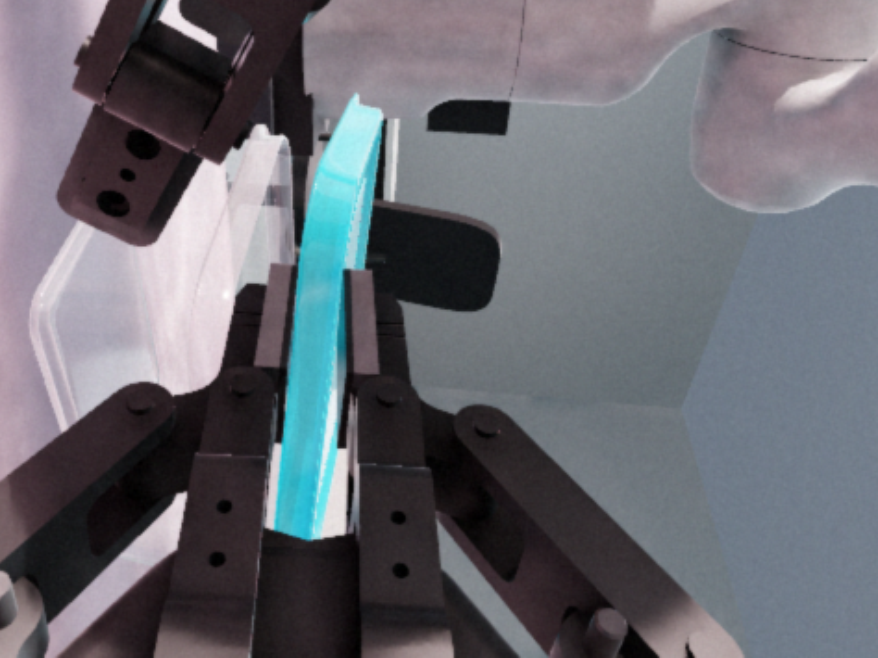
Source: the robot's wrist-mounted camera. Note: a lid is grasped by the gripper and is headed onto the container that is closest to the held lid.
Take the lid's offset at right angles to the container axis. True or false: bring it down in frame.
True
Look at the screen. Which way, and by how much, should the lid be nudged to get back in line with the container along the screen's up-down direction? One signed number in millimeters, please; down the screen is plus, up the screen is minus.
+8.8 mm
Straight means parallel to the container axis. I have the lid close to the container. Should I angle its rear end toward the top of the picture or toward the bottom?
Top
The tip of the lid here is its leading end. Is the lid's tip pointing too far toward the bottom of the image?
No
